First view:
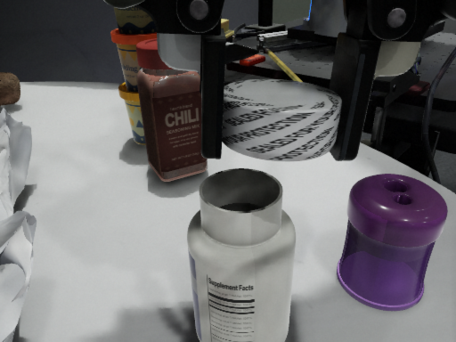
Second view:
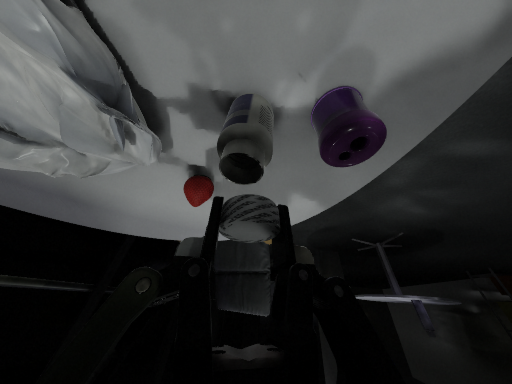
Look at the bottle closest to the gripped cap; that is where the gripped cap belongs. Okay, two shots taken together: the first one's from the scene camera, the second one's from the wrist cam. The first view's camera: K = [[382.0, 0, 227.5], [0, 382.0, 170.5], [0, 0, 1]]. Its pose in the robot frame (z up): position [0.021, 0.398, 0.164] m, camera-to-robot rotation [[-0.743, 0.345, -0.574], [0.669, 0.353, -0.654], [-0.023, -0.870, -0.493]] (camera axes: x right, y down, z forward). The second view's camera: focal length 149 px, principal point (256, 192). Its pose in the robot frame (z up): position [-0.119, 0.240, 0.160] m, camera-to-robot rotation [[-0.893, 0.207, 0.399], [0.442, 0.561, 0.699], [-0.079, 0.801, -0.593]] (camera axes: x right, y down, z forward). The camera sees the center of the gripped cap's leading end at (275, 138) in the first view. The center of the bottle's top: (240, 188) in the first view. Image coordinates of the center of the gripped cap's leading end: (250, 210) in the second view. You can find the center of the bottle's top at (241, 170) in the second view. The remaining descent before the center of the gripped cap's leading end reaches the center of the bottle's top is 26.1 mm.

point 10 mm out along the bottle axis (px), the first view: (240, 166)
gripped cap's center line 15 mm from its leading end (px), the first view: (279, 96)
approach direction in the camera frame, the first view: [0.02, 0.87, 0.49]
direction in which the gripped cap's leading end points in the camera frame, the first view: [-0.04, 0.89, 0.44]
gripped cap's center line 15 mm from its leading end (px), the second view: (249, 230)
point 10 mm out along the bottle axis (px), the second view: (239, 180)
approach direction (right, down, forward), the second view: [0.08, -0.80, 0.59]
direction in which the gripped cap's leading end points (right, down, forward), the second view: [0.01, -0.78, 0.62]
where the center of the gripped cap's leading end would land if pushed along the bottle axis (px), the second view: (253, 182)
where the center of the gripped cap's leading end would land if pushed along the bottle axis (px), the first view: (272, 201)

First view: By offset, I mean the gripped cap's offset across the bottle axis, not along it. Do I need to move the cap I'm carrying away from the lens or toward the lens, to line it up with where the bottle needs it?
I need to move it away from the lens.

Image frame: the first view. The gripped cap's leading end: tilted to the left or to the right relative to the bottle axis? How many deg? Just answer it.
left, 3 degrees

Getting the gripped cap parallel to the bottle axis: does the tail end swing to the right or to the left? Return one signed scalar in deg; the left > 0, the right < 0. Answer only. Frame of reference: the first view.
+3

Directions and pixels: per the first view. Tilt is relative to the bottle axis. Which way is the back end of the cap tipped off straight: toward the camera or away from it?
The back end is tipped away from the camera.

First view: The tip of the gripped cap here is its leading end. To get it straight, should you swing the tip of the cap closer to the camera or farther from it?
farther

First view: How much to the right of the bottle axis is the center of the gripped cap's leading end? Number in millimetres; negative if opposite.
+13

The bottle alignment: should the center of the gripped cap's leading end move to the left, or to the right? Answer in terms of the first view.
left

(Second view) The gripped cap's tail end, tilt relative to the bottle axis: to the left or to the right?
right

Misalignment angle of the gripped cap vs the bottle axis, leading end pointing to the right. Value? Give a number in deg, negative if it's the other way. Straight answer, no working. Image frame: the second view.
-4
